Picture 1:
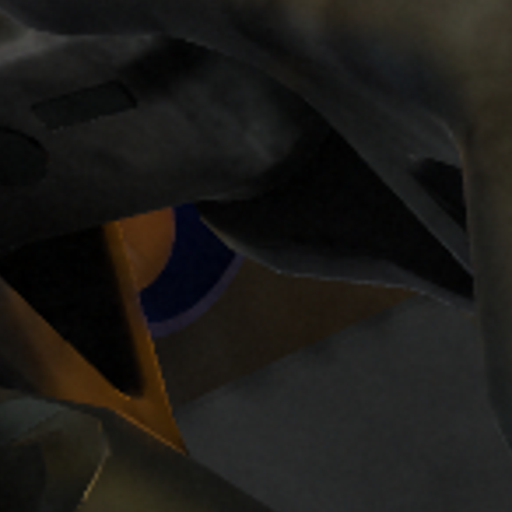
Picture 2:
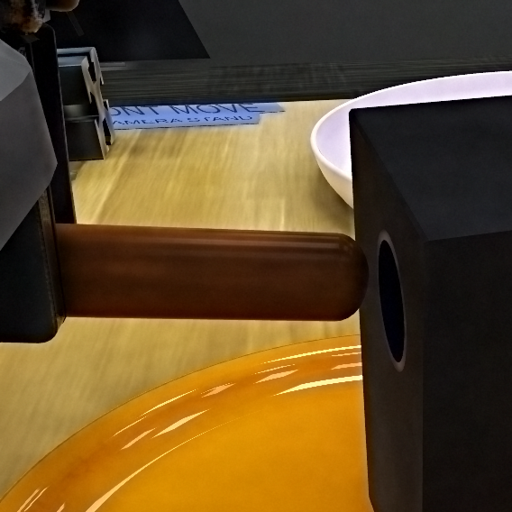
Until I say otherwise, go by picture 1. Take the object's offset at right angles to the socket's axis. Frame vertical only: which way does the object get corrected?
Toward the top

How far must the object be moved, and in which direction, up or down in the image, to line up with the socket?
3 mm up

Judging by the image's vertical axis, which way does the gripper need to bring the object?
Up

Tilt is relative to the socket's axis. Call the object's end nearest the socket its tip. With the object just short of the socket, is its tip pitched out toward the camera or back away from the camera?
Back away from the camera

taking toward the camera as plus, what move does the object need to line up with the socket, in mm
-4 mm

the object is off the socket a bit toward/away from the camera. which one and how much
toward, 4 mm

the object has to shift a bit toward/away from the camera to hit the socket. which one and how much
away, 4 mm
